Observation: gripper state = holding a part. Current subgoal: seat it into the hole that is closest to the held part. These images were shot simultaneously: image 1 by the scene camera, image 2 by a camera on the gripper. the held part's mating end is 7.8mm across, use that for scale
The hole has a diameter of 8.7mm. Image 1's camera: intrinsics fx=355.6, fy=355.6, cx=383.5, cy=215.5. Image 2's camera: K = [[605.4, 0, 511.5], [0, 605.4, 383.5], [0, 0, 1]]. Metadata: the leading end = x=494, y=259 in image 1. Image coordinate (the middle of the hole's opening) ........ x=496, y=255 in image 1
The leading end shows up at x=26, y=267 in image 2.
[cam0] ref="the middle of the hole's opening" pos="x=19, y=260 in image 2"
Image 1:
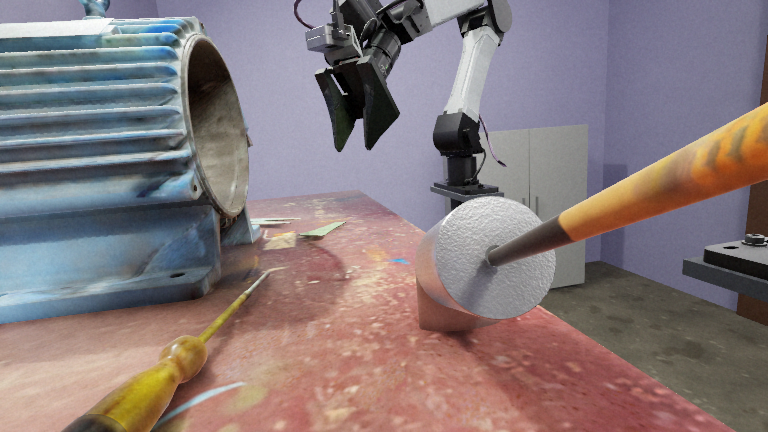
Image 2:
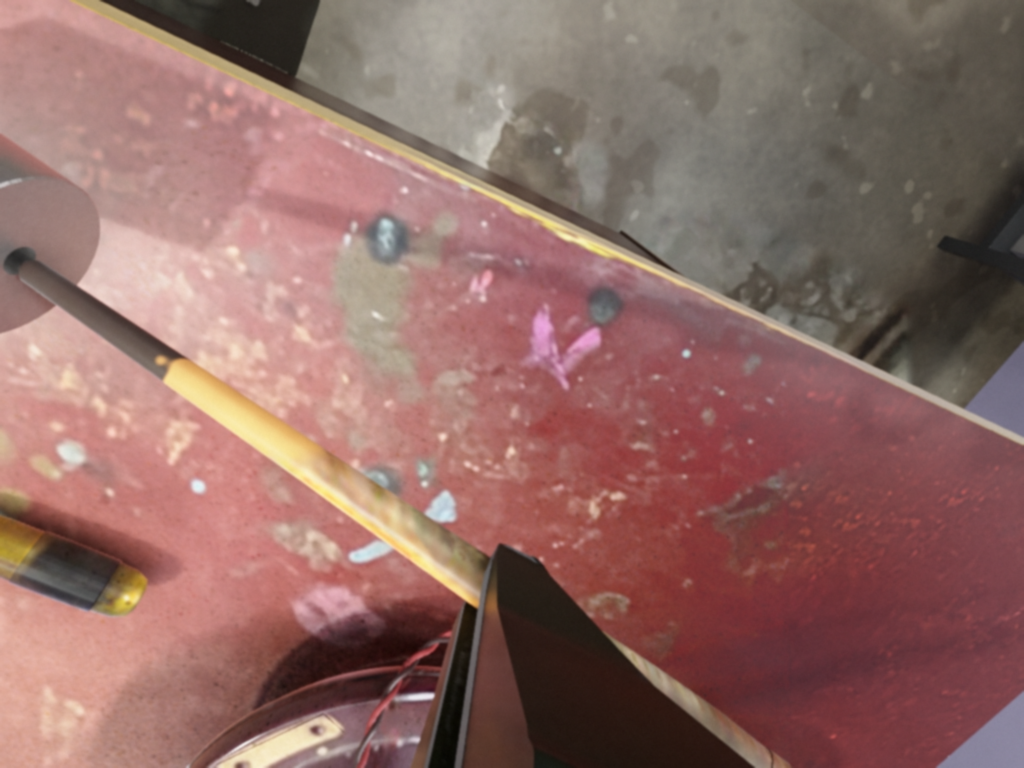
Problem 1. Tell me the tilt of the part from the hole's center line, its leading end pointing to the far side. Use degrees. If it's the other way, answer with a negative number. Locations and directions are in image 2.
+7
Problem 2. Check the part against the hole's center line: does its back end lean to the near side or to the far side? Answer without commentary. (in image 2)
near side
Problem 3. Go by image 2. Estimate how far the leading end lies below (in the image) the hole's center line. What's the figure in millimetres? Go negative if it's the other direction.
+0.4
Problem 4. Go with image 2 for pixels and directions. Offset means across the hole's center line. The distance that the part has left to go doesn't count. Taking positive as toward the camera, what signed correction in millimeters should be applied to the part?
+1.7 mm
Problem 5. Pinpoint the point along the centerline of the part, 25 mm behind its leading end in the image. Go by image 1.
x=524, y=246
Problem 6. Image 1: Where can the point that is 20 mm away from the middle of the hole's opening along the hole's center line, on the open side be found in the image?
x=517, y=251
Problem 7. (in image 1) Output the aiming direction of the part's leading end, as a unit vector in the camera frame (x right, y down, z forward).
[-0.10, 0.28, 0.95]
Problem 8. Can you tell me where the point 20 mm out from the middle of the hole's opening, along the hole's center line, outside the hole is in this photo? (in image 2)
x=83, y=304
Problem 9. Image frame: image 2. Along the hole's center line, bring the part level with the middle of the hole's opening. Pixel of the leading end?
x=22, y=264
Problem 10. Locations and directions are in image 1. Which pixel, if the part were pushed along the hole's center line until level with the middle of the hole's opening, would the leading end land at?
x=493, y=259
